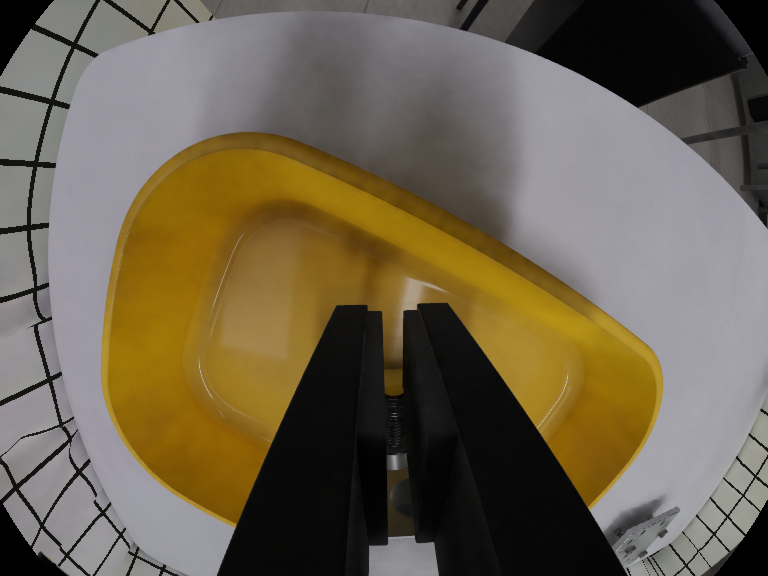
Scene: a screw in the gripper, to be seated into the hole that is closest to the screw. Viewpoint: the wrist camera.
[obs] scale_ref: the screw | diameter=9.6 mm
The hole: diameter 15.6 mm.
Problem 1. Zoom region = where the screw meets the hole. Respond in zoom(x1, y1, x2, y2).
zoom(300, 360, 480, 540)
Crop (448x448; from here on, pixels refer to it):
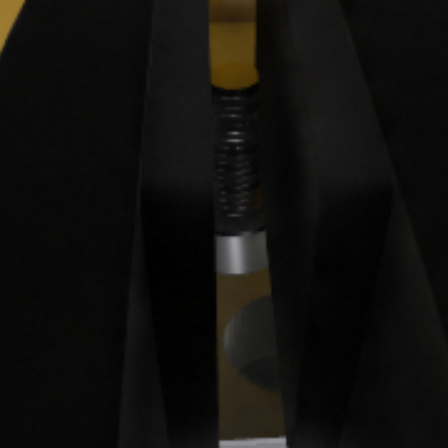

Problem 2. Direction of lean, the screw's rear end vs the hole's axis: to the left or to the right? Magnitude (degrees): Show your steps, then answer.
Leading end at (234, 246)
20 mm back along its center line: (233, 83)
If it were straight, that would be at (239, 83)
The difference has a component of 5.8 px to the left
At about 11.27 px/mm, that's 5.8 / 11.27 = 0.5 mm
Its rear end leans asin(0.5 / 20) = 1° that way, so its leading end points to the right
=> Left, 1°

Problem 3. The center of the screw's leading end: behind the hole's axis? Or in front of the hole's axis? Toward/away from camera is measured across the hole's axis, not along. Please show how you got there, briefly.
Leading end at (234, 246), hole at (295, 339)
Gap along the axis ≈ 12.7 mm
Pushed straight in, it lands at (231, 324)
Its miss has a component of 11.5 px away from the viewer
Scale that way ≈ 6.49 px/mm
Offset = 11.5 / 6.49 = 1.8 mm
=> Behind

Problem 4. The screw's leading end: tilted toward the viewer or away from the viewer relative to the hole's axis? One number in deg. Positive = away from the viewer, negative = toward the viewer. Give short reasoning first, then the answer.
Leading end at (234, 246)
20 mm back along its center line: (233, 83)
If it were straight, that would be at (239, 83)
The difference has a component of 0.3 px away from the viewer
At about 5.71 px/mm, that's 0.3 / 5.71 = 0.1 mm
Its rear end leans asin(0.1 / 20) = 0° that way
=> 0

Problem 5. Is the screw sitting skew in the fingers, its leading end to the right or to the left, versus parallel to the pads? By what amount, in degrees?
0°
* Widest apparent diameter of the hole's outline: 143 px
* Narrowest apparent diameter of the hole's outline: 102 px
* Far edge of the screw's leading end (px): (237, 217)
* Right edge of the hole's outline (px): (367, 340)
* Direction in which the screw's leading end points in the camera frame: [0.02, 0.98, 0.18]
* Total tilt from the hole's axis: 1°
